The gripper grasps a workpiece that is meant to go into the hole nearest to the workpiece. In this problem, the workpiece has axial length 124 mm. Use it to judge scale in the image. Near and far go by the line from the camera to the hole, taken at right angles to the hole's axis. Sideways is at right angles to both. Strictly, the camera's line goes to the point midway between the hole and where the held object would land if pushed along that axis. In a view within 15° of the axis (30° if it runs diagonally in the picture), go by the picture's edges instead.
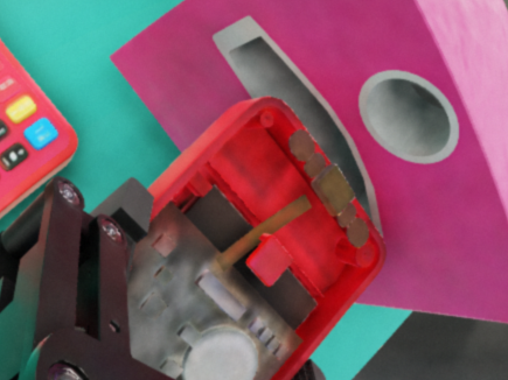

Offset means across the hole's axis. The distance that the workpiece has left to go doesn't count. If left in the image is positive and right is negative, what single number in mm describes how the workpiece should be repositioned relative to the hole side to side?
+11.1 mm
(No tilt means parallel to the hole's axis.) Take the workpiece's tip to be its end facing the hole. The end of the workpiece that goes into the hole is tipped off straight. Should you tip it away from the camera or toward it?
away
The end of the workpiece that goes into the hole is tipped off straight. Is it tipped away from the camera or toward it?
toward
